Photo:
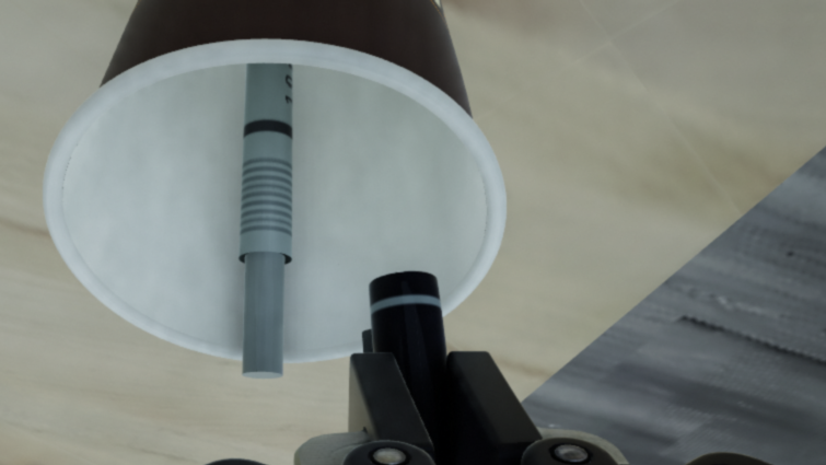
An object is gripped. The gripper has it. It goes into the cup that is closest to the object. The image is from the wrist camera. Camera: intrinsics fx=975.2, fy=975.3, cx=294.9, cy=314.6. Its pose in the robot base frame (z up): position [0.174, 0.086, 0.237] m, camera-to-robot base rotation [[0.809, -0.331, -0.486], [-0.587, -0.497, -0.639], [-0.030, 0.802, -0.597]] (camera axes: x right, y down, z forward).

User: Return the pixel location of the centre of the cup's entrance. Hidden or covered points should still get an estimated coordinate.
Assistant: (275, 236)
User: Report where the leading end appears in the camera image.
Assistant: (402, 281)
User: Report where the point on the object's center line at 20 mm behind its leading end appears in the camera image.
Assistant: (413, 388)
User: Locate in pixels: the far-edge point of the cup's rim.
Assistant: (283, 358)
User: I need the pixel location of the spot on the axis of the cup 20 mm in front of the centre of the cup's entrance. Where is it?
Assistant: (270, 320)
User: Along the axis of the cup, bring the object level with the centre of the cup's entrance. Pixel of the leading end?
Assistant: (400, 234)
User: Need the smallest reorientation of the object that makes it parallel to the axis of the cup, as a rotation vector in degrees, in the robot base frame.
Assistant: [-20, 8, 0]
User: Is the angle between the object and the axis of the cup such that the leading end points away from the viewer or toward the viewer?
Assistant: Toward
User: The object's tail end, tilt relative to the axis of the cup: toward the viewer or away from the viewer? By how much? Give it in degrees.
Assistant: Away, 20°
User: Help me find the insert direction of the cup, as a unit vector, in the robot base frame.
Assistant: [0.00, 0.00, -1.00]
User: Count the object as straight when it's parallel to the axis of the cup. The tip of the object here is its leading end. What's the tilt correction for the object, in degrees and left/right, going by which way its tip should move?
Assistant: 5° right
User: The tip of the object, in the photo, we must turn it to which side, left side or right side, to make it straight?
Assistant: right
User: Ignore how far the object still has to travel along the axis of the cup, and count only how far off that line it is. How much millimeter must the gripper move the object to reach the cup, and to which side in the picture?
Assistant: 24.0 mm to the left
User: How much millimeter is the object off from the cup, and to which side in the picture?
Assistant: 24.0 mm to the right
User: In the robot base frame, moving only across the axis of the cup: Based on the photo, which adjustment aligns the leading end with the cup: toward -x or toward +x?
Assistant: -x
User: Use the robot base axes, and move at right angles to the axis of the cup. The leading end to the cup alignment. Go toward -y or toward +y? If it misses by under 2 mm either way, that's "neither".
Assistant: +y
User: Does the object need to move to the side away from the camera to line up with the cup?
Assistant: Yes
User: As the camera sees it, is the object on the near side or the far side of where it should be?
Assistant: the near side
